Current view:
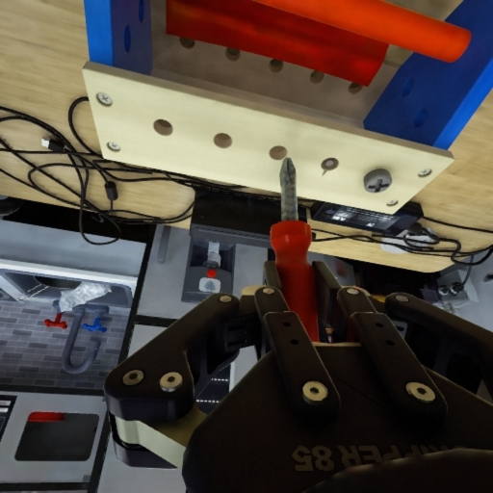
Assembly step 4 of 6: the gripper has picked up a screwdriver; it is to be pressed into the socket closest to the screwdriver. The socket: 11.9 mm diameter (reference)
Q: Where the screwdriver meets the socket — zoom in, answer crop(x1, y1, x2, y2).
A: crop(210, 100, 310, 200)
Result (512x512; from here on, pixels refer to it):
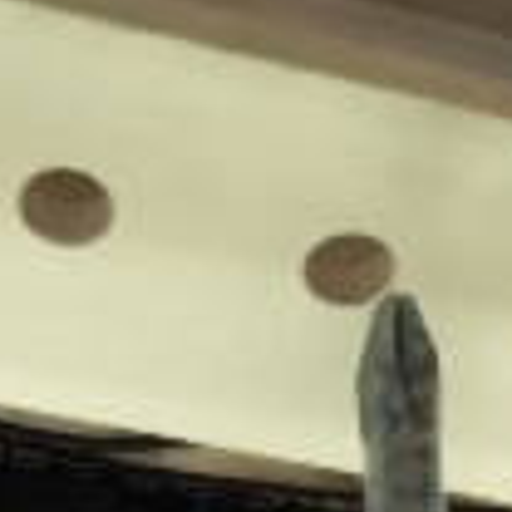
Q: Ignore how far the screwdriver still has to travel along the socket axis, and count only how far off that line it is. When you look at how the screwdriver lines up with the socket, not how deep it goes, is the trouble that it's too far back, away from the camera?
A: No
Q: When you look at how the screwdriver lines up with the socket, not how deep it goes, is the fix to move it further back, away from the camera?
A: Yes
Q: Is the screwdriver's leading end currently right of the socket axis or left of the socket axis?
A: right
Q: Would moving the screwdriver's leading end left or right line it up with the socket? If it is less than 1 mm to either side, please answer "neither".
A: left
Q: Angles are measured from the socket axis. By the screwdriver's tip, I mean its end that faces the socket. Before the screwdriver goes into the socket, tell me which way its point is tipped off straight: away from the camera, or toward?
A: Toward
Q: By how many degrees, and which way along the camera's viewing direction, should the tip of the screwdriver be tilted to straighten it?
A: 9.3° away from the camera
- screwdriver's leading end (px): (395, 299)
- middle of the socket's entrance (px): (349, 271)
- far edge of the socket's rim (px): (351, 304)
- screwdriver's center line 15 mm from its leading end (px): (399, 395)
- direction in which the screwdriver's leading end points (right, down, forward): [0.02, -0.93, 0.36]
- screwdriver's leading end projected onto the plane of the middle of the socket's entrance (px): (392, 238)
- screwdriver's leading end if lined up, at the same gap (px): (350, 332)
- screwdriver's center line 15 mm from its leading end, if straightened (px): (399, 383)
